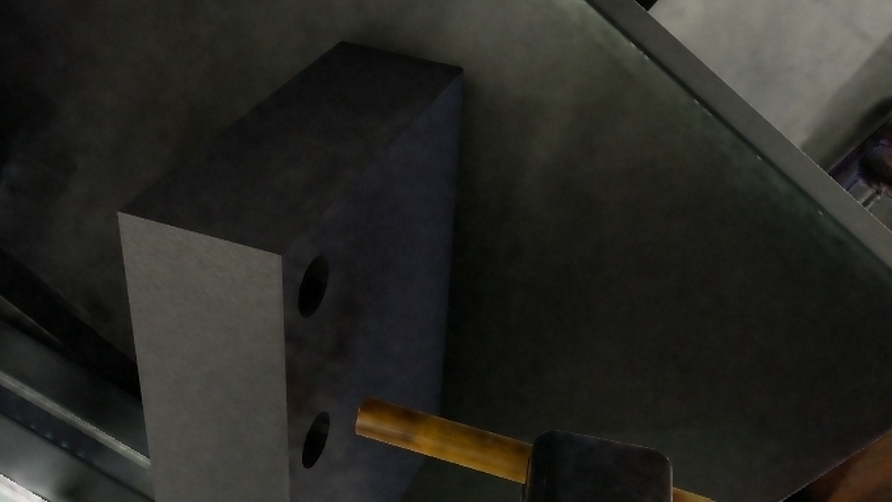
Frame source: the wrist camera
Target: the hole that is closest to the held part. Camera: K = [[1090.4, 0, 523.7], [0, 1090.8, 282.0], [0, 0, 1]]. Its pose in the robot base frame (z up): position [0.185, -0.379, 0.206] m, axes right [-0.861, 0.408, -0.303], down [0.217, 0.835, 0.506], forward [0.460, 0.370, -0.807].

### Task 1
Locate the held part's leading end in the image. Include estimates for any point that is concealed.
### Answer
(356, 413)
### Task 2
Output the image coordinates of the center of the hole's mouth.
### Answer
(316, 440)
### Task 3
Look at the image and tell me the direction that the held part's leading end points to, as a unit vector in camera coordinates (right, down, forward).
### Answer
[-0.96, -0.27, 0.08]
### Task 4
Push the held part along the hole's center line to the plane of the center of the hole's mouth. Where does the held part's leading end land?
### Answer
(321, 403)
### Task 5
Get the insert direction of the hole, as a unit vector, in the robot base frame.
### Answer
[0.85, -0.52, 0.00]
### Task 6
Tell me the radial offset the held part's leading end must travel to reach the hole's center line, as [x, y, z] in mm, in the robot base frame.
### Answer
[3.4, 5.6, 2.1]
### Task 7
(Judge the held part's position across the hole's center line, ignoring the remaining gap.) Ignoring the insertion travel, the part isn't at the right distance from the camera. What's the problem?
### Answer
It's too close to the camera.
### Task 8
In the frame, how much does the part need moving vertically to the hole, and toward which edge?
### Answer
6.1 mm, toward the bottom edge
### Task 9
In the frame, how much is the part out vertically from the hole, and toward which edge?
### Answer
6.1 mm, toward the top edge
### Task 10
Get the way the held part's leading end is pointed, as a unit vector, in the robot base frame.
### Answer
[0.81, -0.58, 0.09]
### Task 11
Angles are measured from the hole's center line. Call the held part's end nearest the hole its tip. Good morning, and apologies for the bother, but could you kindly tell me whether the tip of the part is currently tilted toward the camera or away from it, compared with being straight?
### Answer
Toward
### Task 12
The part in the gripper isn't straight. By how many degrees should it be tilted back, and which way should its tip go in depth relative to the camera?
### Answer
7°, tip away from the camera
